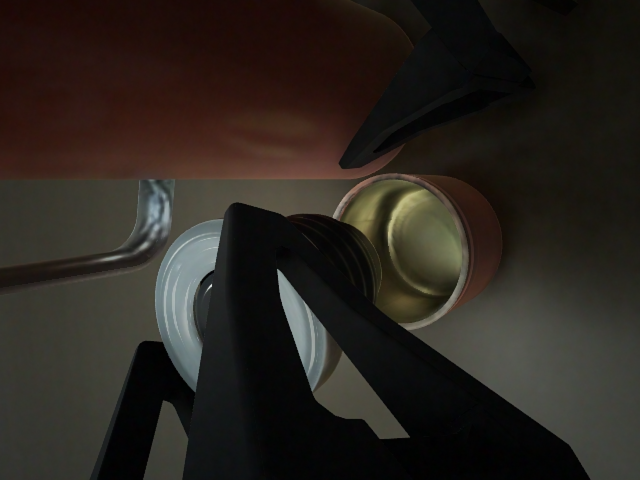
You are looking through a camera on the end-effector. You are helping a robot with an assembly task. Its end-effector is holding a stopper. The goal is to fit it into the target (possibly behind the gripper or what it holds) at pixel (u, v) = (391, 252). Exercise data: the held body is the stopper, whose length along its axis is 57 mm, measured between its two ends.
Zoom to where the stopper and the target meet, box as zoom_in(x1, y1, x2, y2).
zoom_in(210, 20, 590, 400)
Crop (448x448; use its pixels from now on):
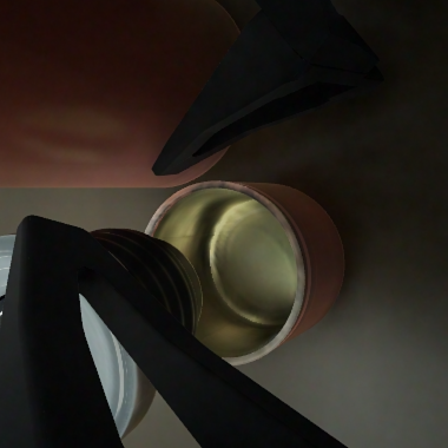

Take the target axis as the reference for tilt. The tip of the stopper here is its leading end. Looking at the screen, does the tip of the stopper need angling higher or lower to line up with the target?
Lower

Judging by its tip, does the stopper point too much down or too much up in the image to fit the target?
up

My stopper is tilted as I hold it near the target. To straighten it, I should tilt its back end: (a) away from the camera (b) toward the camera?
a

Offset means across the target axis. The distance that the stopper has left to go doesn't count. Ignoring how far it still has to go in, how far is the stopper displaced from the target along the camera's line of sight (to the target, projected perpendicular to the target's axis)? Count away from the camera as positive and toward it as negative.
-5.2 mm

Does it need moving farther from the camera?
Yes.
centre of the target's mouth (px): (214, 274)
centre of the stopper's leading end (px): (150, 292)
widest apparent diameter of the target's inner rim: 172 px
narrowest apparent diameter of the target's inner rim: 151 px
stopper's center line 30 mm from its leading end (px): (93, 322)
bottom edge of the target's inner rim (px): (236, 358)
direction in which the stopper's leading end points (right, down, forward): [0.49, -0.20, 0.85]
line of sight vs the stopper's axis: 31°
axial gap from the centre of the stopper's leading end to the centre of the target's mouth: 4.68 cm
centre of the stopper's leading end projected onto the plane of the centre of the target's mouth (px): (227, 273)
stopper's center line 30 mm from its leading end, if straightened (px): (81, 310)
